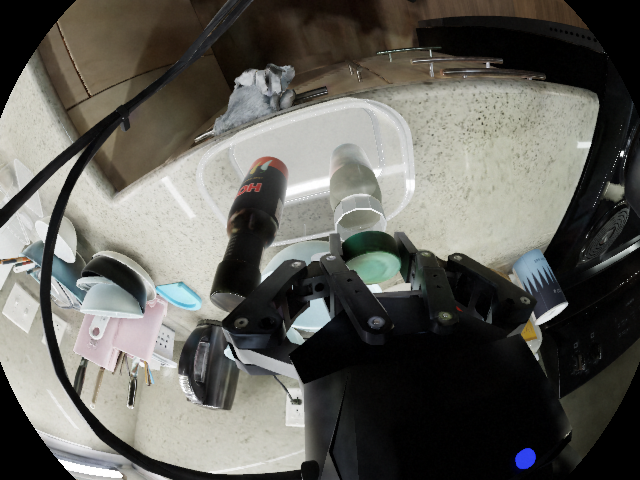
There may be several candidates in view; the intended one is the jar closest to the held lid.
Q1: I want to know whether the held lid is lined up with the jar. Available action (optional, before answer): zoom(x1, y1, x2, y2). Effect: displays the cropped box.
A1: zoom(310, 170, 410, 270)
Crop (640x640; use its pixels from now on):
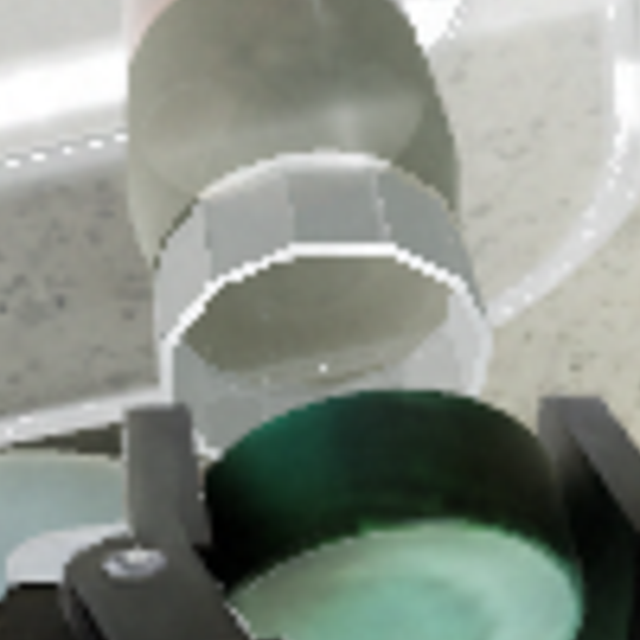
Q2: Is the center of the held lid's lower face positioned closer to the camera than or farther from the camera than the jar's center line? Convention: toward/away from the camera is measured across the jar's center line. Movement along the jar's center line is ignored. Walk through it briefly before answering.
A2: Leading end at (369, 512), jar at (326, 370)
Gap along the axis ≈ 9.4 mm
Pushed straight on, it lands at (359, 450)
Its miss has a component of 83.6 px farther from the camera
Scale that way ≈ 6.18 px/mm
Offset = 83.6 / 6.18 = 13.5 mm
Final answer: farther
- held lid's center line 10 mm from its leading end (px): (382, 585)
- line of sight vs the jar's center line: 45°
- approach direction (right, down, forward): [0.00, -0.73, 0.68]
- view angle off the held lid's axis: 52°
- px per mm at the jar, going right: 9.2
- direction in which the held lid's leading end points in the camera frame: [0.00, -0.75, 0.66]
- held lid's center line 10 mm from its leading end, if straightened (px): (381, 584)
